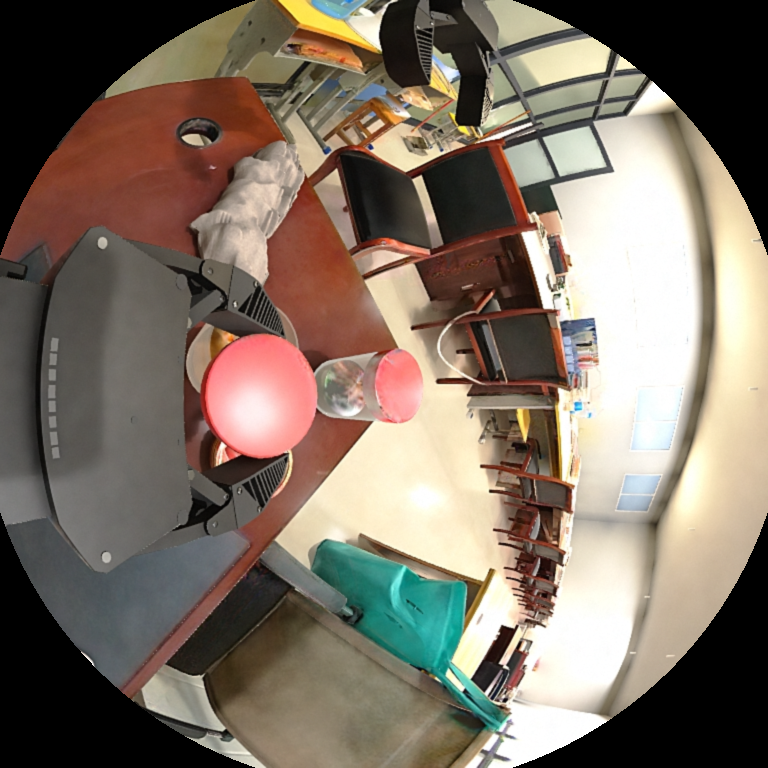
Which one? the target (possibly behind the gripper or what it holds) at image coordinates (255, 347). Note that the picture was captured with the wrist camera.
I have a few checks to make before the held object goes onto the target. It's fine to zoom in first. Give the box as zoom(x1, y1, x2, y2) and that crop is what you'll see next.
zoom(70, 170, 440, 540)
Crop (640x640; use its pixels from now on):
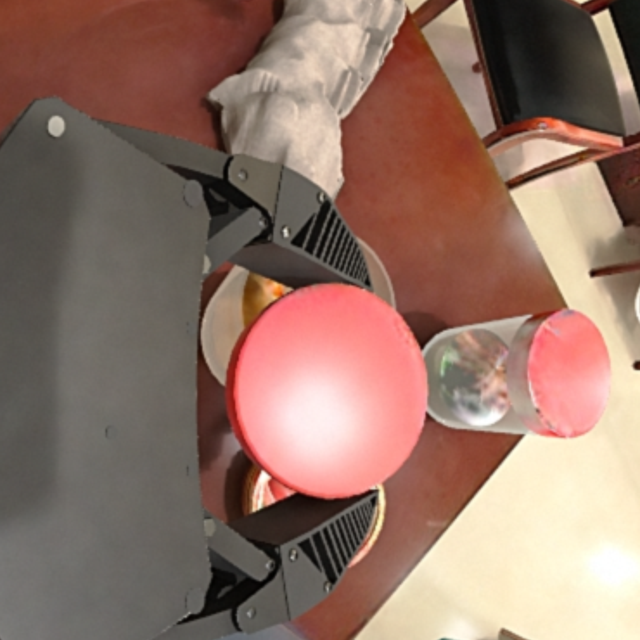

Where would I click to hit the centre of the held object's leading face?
x=322, y=390

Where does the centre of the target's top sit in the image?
x=321, y=307

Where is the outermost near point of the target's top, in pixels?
x=238, y=323

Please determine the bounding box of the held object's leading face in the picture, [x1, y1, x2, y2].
[225, 290, 407, 491]

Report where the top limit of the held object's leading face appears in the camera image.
x=302, y=290

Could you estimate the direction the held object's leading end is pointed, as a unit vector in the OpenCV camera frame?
[-0.72, 0.03, 0.69]

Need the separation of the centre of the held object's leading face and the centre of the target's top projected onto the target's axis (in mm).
5 mm

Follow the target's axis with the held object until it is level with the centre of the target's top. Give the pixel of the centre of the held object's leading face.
x=318, y=390

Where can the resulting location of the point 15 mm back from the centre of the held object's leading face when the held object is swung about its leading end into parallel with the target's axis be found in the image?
x=338, y=390

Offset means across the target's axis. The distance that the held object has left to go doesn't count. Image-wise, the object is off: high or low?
Low

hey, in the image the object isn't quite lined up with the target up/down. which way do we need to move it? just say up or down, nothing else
up

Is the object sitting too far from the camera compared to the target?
No

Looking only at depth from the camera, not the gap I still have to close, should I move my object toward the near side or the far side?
Toward the far side.
